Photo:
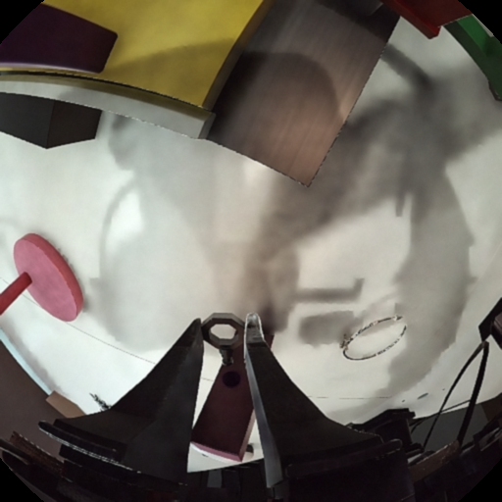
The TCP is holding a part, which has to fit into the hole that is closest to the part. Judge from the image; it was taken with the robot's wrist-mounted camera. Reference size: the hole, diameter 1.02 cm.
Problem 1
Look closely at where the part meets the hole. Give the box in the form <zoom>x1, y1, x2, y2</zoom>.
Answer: <zoom>180, 320, 280, 420</zoom>
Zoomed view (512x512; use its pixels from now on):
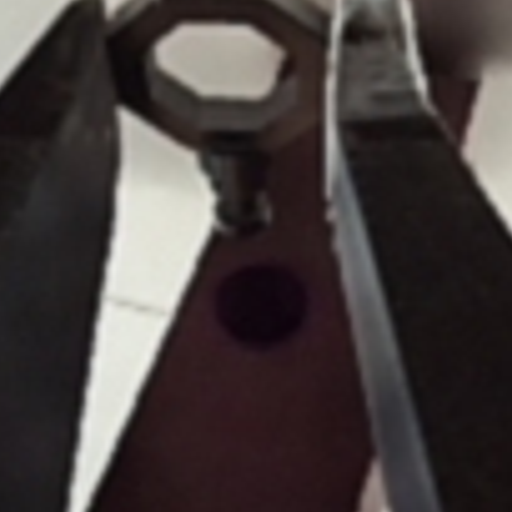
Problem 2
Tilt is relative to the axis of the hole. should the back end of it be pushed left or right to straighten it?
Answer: left
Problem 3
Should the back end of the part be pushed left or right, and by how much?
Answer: Left, 2°
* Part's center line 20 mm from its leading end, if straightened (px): (224,123)
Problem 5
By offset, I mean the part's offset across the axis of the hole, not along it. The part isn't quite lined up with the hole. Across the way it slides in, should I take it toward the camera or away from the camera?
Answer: toward
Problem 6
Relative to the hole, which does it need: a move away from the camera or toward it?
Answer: toward
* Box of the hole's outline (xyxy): [213, 263, 308, 343]
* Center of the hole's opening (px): (260,303)
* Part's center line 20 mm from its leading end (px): (228,106)
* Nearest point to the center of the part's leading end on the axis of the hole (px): (257,285)
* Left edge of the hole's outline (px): (213,310)
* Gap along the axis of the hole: 4.1 mm
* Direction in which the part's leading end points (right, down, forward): [0.01, 0.92, 0.39]
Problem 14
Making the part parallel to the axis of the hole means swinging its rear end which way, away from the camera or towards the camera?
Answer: Towards
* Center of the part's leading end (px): (243,230)
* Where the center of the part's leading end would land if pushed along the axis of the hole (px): (247,248)
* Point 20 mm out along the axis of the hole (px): (242,207)
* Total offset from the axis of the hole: 7.4 mm
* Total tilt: 7 degrees
